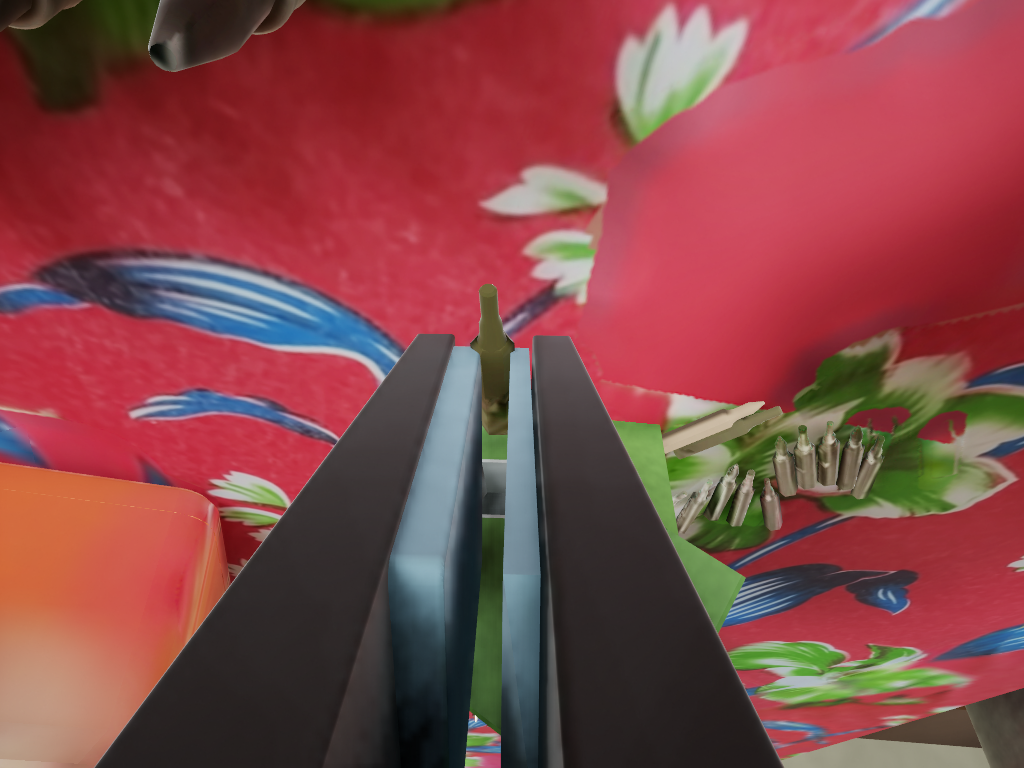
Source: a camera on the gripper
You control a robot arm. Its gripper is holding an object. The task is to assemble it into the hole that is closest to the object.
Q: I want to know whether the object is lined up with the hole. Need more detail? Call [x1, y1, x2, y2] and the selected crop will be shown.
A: [350, 170, 720, 540]
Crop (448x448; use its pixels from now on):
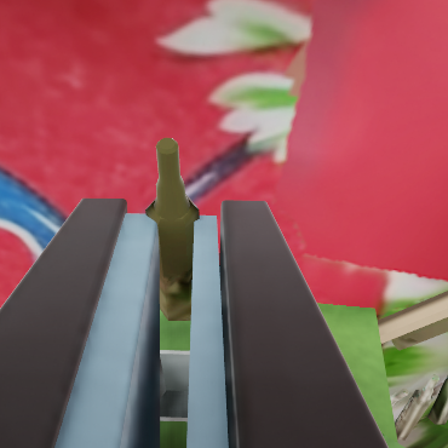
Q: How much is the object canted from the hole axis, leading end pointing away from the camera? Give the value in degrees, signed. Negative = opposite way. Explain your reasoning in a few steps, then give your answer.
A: If it were straight, the object would be seen about 24° from end-on
It's seen about 31° from end-on
Its back end leans 31 - 24 = 7° further from the camera, so its leading end points nearer to the camera
So: -7
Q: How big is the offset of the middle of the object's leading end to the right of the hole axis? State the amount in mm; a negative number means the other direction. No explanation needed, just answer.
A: 0.9
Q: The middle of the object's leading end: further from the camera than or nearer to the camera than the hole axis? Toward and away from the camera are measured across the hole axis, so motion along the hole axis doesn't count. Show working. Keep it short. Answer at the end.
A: Leading end at [180, 307], hole at [181, 385]
Gap along the axis ≈ 14.9 mm
Pushed straight in, it lands at [184, 355]
Its miss has a component of 28.7 px further from the camera
Scale that way ≈ 7.83 px/mm
Offset = 28.7 / 7.83 = 3.7 mm
So: Further
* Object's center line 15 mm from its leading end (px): [173, 221]
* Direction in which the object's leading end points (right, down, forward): [0.02, 0.57, 0.82]
